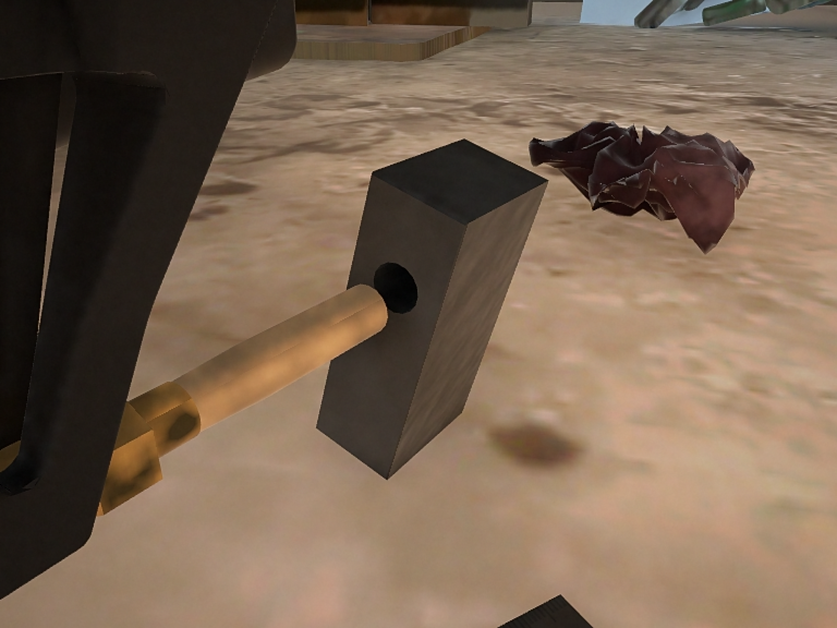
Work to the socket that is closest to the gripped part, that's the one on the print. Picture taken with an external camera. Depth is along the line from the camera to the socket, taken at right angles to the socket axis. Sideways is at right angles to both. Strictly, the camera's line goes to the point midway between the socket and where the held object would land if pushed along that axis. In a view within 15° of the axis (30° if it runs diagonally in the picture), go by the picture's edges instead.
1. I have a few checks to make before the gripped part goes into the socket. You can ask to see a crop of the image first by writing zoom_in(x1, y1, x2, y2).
zoom_in(210, 200, 470, 460)
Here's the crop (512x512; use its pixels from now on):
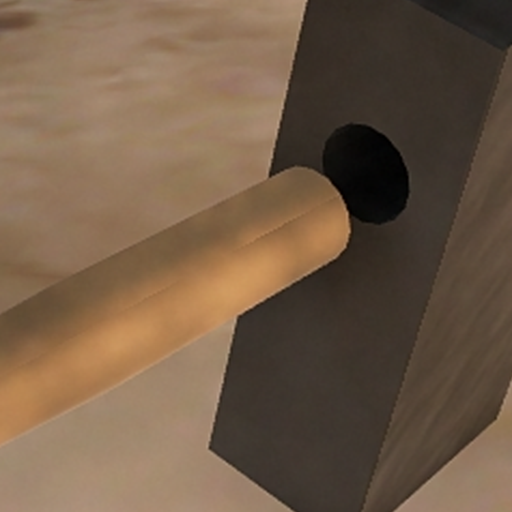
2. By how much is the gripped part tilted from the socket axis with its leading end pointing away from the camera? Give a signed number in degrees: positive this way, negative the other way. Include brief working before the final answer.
Leading end at (309, 214)
30 mm back along its center line: (100, 327)
If it were straight, that would be at (105, 333)
The difference has a component of 2.0 px further from the camera
At about 6.6 px/mm, that's 2.0 / 6.6 = 0.3 mm
Its back end leans asin(0.3 / 30) = 1° that way, so its leading end points nearer to the camera
=> -1
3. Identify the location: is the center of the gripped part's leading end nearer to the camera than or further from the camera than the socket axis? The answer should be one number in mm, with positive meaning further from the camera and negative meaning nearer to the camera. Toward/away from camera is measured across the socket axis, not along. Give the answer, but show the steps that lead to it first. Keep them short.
Leading end at (309, 214), socket at (365, 174)
Gap along the axis ≈ 9.1 mm
Pushed straight in, it lands at (360, 185)
Its miss has a component of 9.8 px further from the camera
Scale that way ≈ 6.68 px/mm
Offset = 9.8 / 6.68 = 1.5 mm
=> +1.5
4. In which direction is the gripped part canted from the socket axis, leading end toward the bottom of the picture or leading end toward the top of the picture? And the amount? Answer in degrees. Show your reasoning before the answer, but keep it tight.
Leading end at (309, 214)
30 mm back along its center line: (100, 327)
If it were straight, that would be at (105, 333)
The difference has a component of 7.8 px toward the top of the picture
At about 11.06 px/mm, that's 7.8 / 11.06 = 0.7 mm
Its back end leans asin(0.7 / 30) = 1° that way, so its leading end points toward the bottom of the picture
=> down, 1 degree
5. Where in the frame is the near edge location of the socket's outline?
(400, 153)
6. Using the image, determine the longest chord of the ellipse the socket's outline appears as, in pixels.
108 px
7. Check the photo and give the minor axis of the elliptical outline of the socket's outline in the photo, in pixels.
79 px
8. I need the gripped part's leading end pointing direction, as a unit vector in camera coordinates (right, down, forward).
[0.58, -0.35, 0.74]
